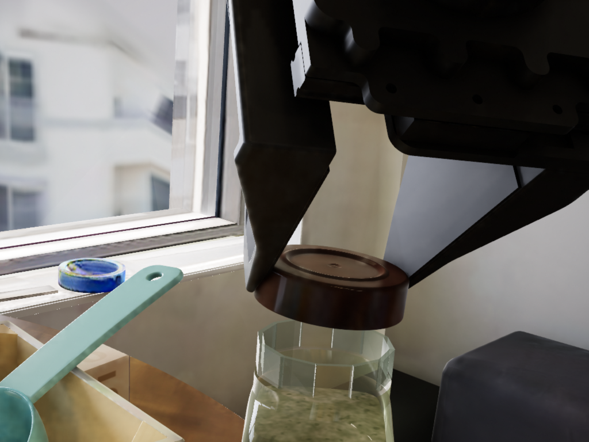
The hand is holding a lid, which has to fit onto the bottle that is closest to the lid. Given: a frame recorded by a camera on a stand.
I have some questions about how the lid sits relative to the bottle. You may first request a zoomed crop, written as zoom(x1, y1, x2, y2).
zoom(200, 210, 430, 440)
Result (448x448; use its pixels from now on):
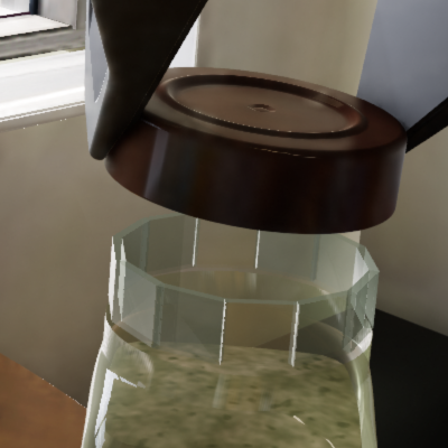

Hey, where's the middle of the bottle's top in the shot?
(244, 253)

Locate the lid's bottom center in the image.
(249, 181)

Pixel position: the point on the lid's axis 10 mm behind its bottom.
(259, 118)

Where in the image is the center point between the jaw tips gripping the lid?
(229, 128)

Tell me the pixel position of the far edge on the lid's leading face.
(252, 140)

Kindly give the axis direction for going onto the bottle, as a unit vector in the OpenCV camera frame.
[-0.08, 0.97, 0.21]

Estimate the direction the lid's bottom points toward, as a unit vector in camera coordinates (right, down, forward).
[-0.14, 0.97, 0.21]

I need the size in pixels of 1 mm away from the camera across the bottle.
2.4

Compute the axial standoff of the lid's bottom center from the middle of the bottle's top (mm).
6.6 mm

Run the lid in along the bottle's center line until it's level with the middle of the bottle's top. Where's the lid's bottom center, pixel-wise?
(245, 222)

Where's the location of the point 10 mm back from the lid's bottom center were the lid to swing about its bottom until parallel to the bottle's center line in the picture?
(254, 118)

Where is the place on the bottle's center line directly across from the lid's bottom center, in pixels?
(248, 210)

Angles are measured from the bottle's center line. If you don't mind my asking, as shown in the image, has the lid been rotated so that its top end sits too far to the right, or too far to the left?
Its top end sits 4° too far to the right.

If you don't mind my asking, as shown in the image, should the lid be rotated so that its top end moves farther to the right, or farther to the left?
Its top end should move 4° farther to the left.

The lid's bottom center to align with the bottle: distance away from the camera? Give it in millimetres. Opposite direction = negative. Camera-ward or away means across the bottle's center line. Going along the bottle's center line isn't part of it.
-13.6

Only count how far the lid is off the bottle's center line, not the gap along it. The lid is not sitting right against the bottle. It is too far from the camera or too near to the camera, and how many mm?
Too far from the camera, by 13.6 mm.

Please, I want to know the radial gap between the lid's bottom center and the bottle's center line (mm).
13.6 mm
